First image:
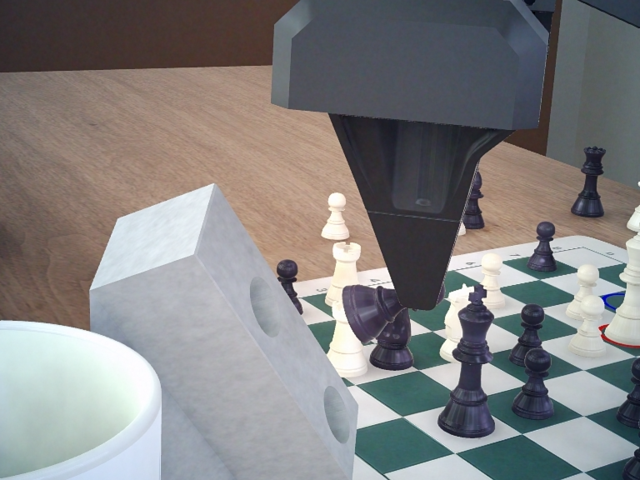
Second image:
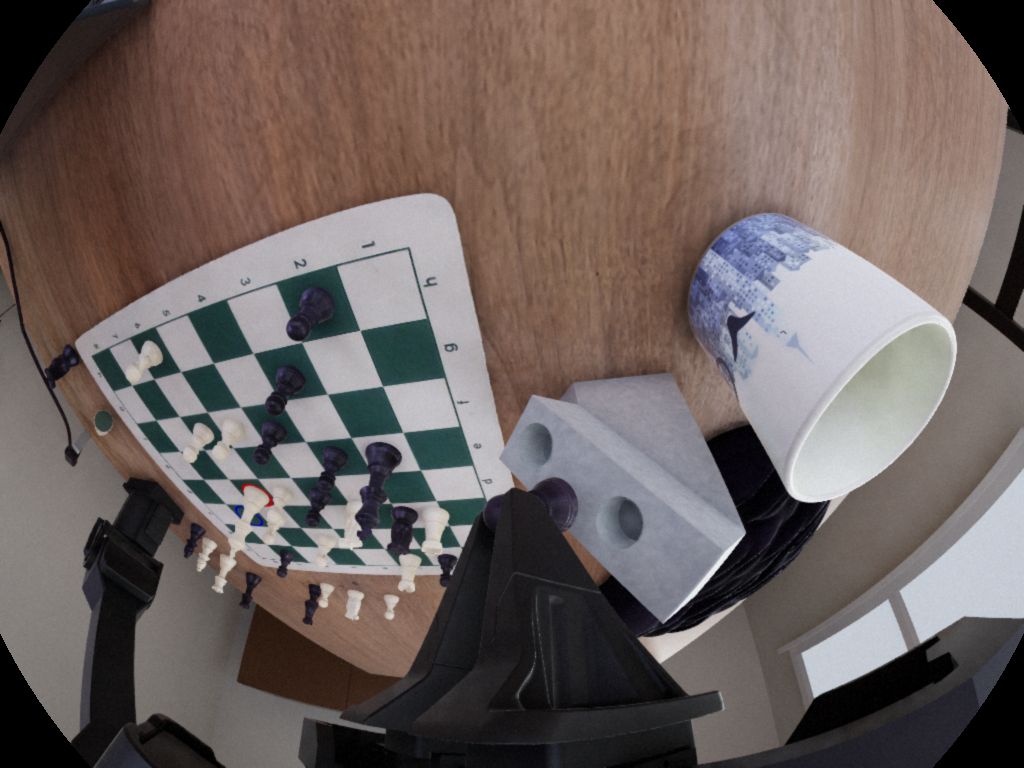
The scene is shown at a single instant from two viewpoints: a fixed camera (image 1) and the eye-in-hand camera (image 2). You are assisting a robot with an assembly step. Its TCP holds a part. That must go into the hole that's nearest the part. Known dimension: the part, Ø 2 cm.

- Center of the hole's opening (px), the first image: (265, 306)
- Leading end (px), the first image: (355, 314)
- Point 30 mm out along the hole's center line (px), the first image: (347, 280)
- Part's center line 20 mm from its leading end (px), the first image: (411, 294)
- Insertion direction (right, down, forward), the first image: [-0.89, 0.30, 0.33]
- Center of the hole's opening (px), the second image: (618, 522)
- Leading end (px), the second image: (554, 505)
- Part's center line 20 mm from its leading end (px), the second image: (515, 512)
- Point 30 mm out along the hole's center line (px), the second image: (574, 533)
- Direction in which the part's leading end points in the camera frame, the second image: [0.69, 0.12, 0.71]
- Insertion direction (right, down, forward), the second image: [0.70, 0.17, 0.69]
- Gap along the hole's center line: 2.65 cm
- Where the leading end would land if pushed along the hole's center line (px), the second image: (595, 500)
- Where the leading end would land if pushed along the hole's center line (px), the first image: (284, 336)

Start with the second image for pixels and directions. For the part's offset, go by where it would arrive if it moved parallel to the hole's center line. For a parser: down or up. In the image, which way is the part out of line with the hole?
up

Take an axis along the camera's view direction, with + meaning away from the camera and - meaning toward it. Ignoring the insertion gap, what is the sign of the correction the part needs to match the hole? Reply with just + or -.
-

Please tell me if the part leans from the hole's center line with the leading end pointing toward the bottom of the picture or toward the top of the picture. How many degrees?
Up, 2.8°

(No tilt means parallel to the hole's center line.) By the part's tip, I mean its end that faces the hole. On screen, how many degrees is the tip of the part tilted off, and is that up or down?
2.8°, up
